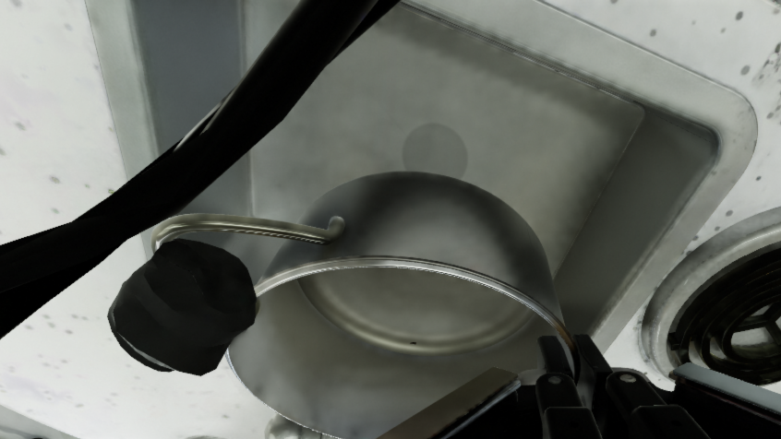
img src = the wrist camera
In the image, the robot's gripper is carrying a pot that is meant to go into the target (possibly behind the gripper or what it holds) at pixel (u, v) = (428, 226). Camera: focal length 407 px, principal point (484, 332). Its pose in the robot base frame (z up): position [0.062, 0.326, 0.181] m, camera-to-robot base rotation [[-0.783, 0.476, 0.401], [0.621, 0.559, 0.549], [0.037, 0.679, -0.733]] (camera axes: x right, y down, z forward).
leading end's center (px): (424, 275)
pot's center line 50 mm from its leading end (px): (413, 361)
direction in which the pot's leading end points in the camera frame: [0.00, -0.79, 0.62]
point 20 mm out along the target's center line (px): (425, 249)
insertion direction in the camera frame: [-0.04, -0.68, 0.73]
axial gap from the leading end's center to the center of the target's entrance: 1.45 cm
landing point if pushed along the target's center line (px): (426, 258)
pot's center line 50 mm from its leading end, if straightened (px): (415, 349)
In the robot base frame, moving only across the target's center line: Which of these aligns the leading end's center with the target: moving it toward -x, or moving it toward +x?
-x
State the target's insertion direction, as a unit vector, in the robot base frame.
[0.00, 0.00, -1.00]
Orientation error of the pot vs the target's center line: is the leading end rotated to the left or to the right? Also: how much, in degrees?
0°
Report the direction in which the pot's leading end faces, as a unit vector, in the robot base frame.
[-0.13, -0.10, -0.99]
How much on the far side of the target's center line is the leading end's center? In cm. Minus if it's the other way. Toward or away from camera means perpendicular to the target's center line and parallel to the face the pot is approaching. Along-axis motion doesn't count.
1.77
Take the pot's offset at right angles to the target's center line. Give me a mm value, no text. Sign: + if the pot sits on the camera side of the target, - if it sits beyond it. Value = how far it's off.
-17.7
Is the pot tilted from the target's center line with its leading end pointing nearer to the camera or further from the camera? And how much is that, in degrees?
nearer, 9°
